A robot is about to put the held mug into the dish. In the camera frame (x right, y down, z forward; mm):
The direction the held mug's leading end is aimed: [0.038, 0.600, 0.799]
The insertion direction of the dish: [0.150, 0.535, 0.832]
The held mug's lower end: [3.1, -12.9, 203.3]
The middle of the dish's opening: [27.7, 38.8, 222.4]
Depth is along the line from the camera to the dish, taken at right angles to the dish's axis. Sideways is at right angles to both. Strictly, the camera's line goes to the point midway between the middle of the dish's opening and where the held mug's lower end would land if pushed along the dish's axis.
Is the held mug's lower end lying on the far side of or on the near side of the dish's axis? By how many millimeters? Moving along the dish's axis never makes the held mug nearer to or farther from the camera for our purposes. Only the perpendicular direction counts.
far side, 35.0 mm

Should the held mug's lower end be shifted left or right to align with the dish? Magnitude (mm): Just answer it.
right, 13.6 mm

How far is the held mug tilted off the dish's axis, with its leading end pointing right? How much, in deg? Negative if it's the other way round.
-7

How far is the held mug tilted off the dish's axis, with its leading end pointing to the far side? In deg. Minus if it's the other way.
-3
